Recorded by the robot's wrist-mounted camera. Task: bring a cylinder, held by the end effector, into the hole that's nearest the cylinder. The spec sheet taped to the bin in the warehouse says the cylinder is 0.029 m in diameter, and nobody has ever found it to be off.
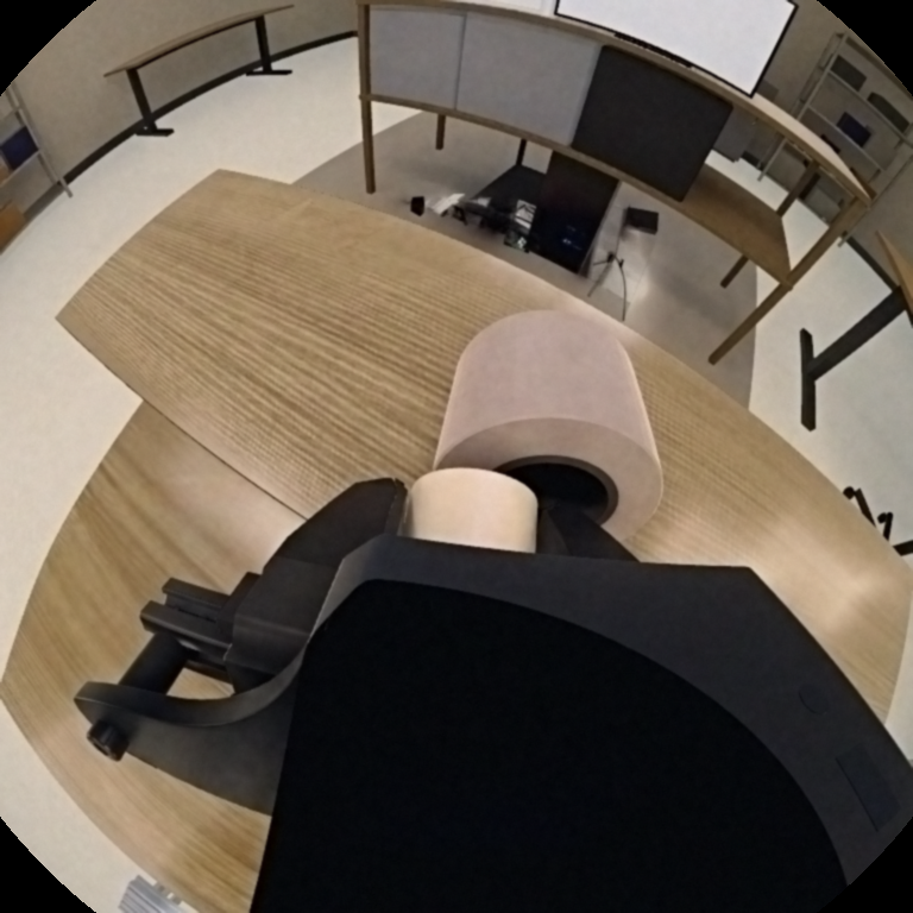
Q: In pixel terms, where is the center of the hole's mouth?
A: [546, 504]
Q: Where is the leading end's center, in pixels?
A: [474, 499]
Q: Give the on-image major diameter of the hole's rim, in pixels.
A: 124 px
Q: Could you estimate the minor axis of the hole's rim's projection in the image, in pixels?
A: 73 px
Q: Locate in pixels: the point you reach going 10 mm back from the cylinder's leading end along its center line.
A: [469, 540]
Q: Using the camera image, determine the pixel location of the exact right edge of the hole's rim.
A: [606, 507]
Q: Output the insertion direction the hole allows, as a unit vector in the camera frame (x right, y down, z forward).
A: [0.14, -0.74, 0.66]
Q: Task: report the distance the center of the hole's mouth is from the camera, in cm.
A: 9.7 cm
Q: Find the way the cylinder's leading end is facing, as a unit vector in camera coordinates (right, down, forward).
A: [0.13, -0.84, 0.53]
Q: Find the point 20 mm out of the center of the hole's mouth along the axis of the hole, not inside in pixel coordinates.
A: [544, 579]
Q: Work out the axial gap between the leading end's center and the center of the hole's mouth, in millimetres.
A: 3.2 mm
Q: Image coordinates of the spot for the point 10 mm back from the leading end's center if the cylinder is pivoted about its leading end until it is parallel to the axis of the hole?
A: [468, 537]
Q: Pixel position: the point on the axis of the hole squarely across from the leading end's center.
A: [546, 515]
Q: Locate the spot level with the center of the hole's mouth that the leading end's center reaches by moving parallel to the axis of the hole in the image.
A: [475, 488]
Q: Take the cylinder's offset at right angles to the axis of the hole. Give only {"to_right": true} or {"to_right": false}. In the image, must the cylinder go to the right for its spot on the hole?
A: {"to_right": true}
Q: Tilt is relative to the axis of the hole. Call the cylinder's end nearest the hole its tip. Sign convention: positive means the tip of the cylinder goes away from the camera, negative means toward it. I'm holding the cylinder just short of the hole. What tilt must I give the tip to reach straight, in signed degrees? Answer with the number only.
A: 9
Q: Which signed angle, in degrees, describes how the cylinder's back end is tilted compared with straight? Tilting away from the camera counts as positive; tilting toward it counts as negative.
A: +9°
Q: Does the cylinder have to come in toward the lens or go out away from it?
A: out
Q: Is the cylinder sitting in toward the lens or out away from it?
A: in
